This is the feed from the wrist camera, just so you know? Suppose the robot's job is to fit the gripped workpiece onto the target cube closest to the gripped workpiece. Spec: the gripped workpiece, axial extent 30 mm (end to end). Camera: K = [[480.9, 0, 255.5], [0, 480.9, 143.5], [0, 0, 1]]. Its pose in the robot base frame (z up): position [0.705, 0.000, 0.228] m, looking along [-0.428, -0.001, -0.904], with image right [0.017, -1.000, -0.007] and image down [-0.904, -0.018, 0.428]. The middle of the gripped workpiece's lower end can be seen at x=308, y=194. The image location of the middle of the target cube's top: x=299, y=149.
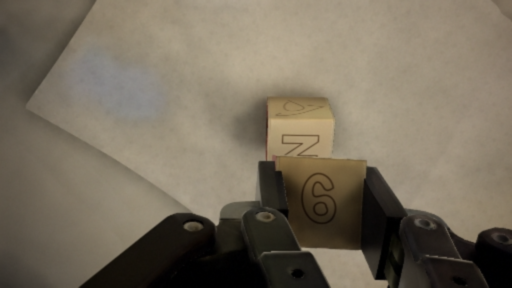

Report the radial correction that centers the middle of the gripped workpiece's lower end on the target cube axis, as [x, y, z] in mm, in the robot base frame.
[2.3, 0.7, 0.0]
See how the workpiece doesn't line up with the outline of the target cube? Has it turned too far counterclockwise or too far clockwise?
clockwise
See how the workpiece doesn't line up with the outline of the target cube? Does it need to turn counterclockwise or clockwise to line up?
counterclockwise
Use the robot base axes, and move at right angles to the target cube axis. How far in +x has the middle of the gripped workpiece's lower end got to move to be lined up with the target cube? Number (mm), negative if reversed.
2.3
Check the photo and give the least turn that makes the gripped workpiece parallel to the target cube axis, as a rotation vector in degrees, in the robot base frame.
[-1, -26, 0]
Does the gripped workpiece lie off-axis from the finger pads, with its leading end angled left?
no
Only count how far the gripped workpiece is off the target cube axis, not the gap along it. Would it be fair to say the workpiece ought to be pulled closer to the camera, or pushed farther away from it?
pulled
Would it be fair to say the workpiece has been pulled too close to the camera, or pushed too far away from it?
pushed
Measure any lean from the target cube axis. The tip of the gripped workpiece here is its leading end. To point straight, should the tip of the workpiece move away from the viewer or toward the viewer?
toward
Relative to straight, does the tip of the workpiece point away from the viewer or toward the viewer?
away
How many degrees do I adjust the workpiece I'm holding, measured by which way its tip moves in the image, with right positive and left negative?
6°
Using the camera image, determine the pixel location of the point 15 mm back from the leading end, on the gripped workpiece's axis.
x=313, y=198
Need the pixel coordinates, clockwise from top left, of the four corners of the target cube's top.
x=267, y=118, x=335, y=119, x=330, y=179, x=266, y=177
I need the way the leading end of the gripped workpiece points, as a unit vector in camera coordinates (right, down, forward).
[-0.01, 0.01, 1.00]
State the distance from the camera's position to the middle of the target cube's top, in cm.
21.8 cm
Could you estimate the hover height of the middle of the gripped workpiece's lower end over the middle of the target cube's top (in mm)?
35.2 mm
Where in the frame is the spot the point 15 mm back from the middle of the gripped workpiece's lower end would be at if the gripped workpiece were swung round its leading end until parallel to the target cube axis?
x=312, y=216
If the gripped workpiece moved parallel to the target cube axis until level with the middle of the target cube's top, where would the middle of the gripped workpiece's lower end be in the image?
x=301, y=154
